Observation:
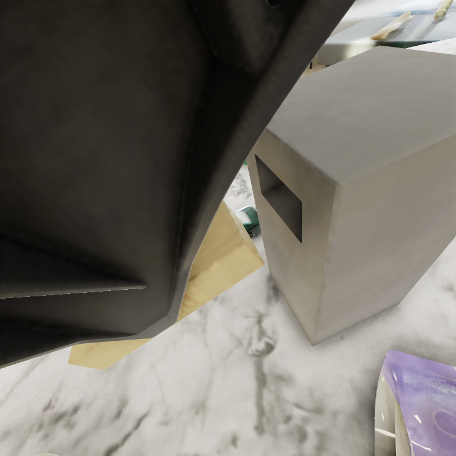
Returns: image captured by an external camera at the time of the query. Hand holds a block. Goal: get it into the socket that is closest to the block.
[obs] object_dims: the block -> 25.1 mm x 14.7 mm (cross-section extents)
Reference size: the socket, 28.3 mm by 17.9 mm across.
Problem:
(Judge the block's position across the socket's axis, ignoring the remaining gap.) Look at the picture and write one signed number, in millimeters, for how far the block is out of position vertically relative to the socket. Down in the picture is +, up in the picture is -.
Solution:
+5.4 mm

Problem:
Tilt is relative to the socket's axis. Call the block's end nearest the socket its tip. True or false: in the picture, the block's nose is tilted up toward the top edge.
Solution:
True

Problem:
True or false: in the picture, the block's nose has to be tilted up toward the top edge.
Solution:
False

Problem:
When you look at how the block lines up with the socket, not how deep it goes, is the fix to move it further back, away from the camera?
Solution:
No

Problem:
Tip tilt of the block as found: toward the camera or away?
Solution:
As found, the tip is tilted 12° toward the camera.

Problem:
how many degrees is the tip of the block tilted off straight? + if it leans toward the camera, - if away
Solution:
+12°

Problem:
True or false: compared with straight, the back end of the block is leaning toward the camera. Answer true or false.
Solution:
false
